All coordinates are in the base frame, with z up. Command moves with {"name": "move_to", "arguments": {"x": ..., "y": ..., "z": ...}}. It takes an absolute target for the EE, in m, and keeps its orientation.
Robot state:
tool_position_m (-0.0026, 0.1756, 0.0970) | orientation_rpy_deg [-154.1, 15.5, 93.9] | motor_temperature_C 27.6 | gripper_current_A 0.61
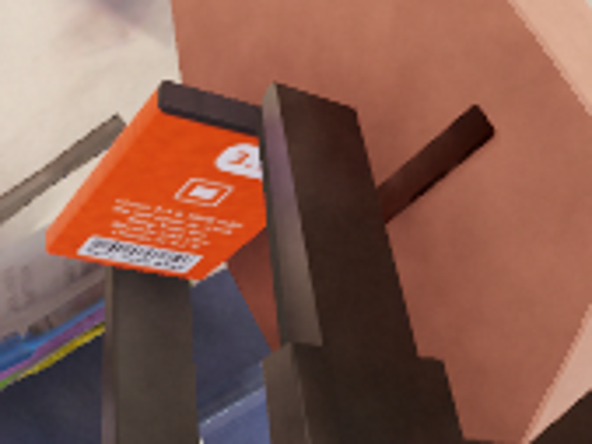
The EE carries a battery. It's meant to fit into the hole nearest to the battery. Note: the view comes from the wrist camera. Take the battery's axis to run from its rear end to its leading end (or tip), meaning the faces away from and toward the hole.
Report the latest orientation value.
[-154.1, 15.5, 93.9]

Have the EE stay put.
{"name": "move_to", "arguments": {"x": -0.0026, "y": 0.1756, "z": 0.0970}}
